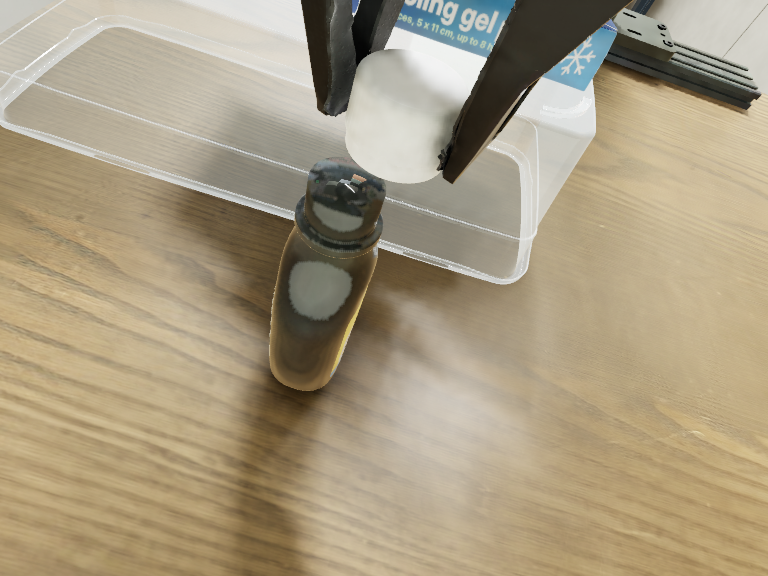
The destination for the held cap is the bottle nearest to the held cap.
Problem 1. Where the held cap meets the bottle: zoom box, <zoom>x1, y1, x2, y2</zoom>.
<zoom>220, 10, 490, 280</zoom>
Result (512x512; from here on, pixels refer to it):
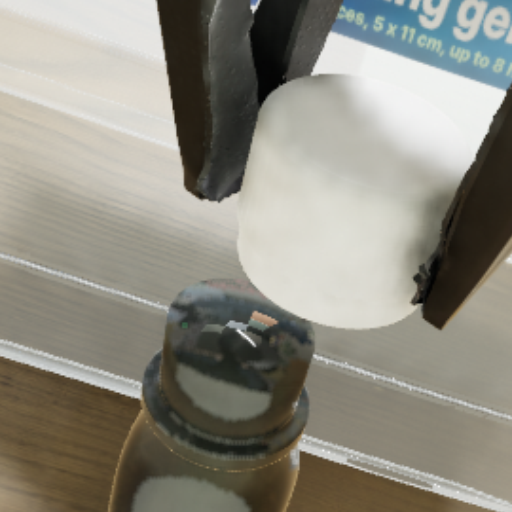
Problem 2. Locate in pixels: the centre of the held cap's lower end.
[333, 262]
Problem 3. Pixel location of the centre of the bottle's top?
[242, 328]
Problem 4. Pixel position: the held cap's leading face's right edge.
[426, 288]
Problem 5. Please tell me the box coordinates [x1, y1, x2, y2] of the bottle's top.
[167, 277, 315, 384]
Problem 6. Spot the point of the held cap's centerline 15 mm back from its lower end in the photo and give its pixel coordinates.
[358, 172]
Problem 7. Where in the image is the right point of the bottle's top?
[315, 350]
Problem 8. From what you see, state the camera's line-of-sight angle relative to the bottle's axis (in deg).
48
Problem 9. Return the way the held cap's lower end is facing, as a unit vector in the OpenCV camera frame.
[-0.21, 0.57, 0.79]
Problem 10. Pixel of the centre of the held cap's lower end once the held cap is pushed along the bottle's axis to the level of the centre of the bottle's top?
[309, 339]
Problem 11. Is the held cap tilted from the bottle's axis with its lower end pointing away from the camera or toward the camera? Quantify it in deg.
1 deg toward
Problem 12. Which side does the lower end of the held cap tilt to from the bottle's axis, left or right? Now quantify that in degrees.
1 deg right
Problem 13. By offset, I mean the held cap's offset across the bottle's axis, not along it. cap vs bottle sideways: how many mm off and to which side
10.8 mm, right
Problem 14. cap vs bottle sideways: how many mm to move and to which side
10.8 mm, left
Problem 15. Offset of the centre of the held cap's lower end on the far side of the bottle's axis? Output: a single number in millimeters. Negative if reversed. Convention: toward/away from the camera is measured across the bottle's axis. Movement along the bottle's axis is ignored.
1.9
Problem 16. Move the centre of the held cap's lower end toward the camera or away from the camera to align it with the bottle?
toward
